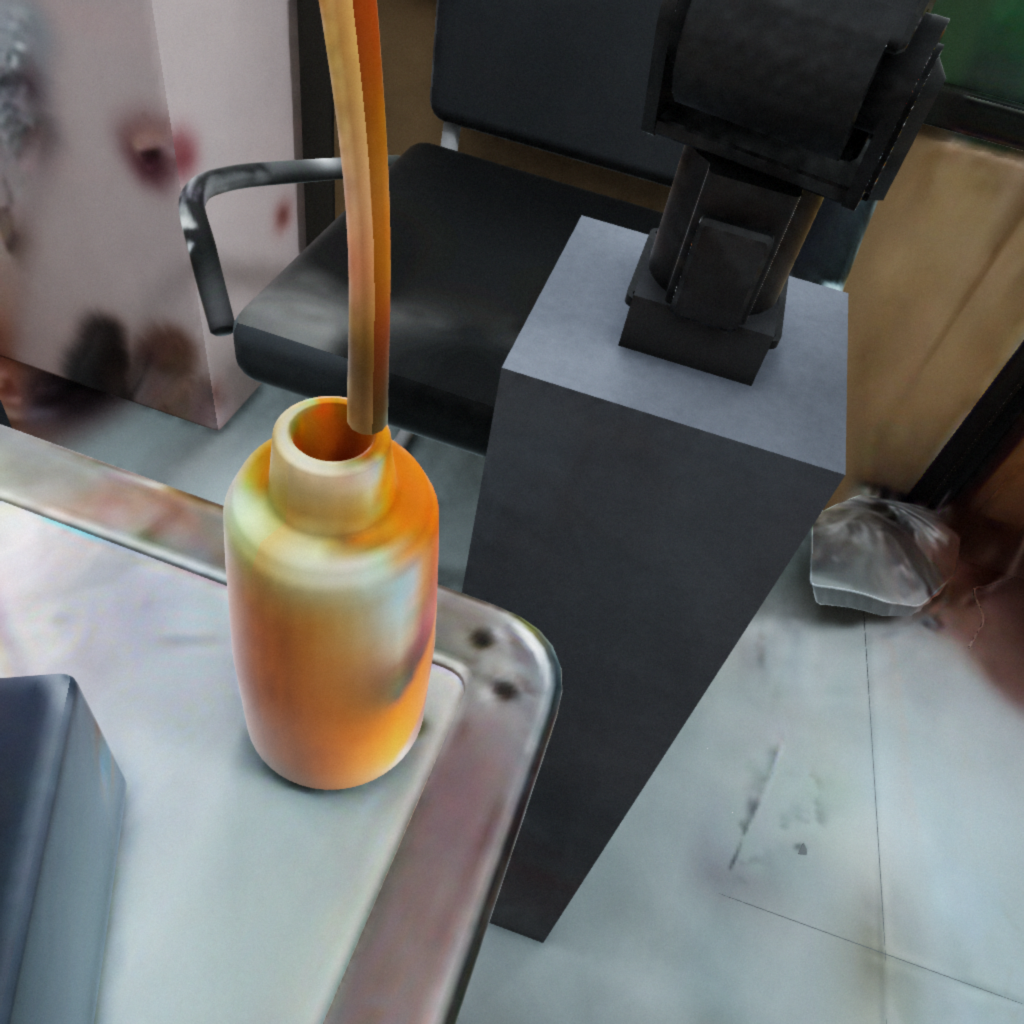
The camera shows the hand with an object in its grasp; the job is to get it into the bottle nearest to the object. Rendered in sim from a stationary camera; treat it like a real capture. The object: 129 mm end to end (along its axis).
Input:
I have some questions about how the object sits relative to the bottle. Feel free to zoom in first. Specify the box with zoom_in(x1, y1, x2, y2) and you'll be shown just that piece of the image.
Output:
zoom_in(160, 250, 460, 550)
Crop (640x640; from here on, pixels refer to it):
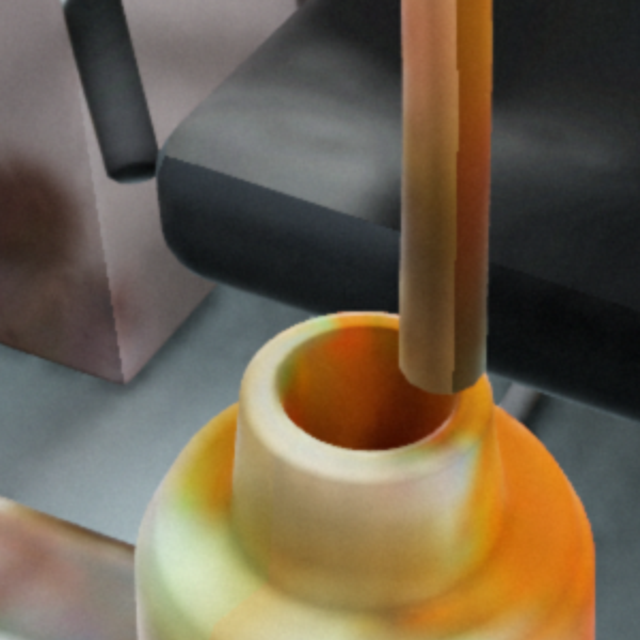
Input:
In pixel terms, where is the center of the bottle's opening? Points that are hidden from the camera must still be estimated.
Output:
[368, 387]
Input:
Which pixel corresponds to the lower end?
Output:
[443, 368]
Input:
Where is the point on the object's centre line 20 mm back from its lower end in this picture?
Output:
[429, 176]
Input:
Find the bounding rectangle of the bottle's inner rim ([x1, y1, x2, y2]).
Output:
[277, 327, 457, 451]
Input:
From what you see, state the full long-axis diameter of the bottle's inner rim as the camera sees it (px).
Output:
179
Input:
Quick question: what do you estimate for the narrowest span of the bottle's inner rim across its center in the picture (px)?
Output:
122
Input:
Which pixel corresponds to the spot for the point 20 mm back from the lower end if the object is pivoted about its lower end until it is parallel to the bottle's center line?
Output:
[449, 158]
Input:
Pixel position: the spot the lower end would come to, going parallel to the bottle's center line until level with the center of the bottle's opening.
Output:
[442, 413]
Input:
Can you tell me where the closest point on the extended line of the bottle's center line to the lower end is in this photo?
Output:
[367, 341]
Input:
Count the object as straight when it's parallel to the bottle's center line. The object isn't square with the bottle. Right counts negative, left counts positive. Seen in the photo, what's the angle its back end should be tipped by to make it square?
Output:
-4°
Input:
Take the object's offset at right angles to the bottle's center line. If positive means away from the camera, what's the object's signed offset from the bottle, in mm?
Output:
-2.9 mm
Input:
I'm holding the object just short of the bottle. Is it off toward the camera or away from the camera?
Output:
It's off toward the camera.
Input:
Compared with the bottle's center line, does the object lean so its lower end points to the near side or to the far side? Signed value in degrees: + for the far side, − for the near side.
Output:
6
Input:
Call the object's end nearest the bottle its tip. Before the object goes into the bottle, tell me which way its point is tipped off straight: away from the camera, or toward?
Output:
Away
